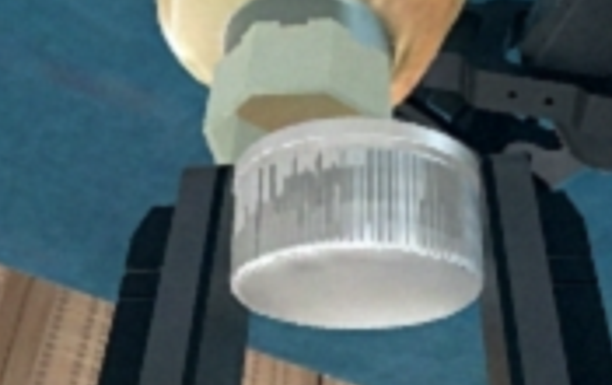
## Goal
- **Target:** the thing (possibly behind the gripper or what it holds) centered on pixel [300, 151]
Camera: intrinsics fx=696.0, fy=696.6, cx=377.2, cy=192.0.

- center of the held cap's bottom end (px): (357, 182)
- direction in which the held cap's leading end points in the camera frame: [-0.01, -0.89, 0.45]
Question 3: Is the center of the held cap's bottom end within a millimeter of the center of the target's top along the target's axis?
no
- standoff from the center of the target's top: 8.1 mm
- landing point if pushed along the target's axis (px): (358, 141)
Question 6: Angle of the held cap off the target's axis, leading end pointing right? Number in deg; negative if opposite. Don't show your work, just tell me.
-2
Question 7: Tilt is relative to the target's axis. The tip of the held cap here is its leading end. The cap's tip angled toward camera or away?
toward
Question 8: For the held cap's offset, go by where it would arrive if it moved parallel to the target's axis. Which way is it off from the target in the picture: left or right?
Right
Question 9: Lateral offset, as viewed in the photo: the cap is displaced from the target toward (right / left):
Right
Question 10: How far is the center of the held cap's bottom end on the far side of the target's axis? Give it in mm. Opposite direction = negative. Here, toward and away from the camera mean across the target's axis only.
-3.4
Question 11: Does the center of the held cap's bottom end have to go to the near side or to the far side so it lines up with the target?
far side
